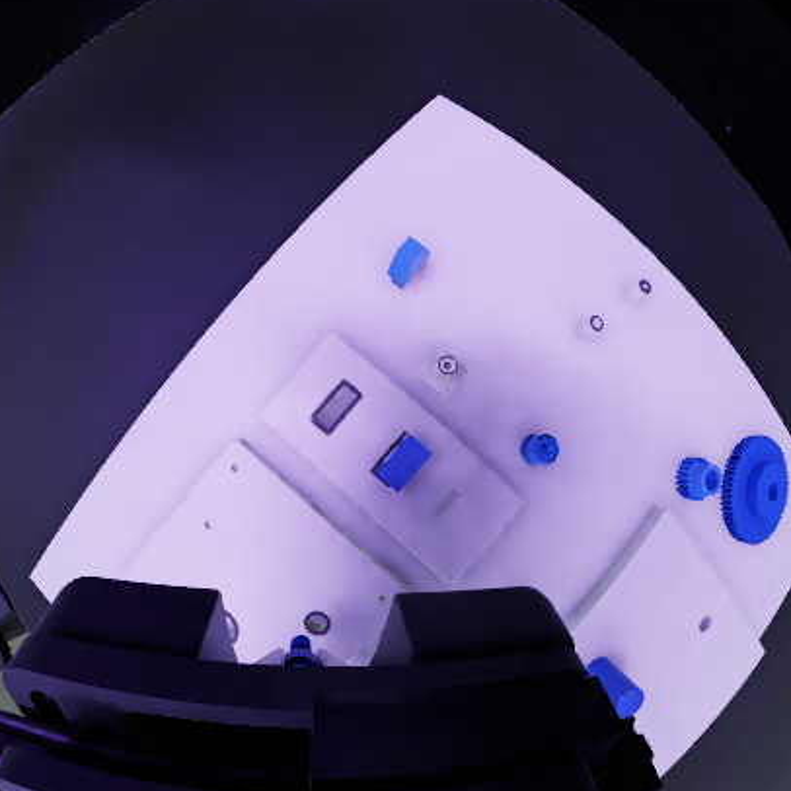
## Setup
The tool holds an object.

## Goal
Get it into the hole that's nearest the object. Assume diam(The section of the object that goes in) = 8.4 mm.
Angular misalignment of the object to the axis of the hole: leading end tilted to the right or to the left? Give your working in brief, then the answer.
Leading end at (300, 643)
20 mm back along its center line: (300, 663)
If it were straight, that would be at (291, 665)
The difference has a component of 7.1 px to the right
At about 2.77 px/mm, that's 7.1 / 2.77 = 2.6 mm
Its back end leans asin(2.6 / 20) = 7° that way, so its leading end points to the left
Answer: Left
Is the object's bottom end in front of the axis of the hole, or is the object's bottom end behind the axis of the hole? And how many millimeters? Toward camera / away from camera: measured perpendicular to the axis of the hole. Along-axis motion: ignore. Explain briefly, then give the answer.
Leading end at (300, 643), hole at (317, 623)
Gap along the axis ≈ 28.7 mm
Pushed straight in, it lands at (310, 618)
Its miss has a component of 2.8 px toward the viewer
Scale that way ≈ 1.94 px/mm
Offset = 2.8 / 1.94 = 1.4 mm
Answer: 1.4 mm in front
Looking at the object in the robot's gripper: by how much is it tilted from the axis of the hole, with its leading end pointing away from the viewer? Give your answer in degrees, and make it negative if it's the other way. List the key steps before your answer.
Leading end at (300, 643)
20 mm back along its center line: (300, 663)
If it were straight, that would be at (291, 665)
The difference has a component of 4.9 px toward the viewer
At about 2.34 px/mm, that's 4.9 / 2.34 = 2.1 mm
Its back end leans asin(2.1 / 20) = 6° that way, so its leading end points away from the viewer
Answer: 6
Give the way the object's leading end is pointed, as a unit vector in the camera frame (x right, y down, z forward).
[0.02, 0.09, 1.00]
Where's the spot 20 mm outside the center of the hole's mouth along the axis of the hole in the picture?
(310, 640)
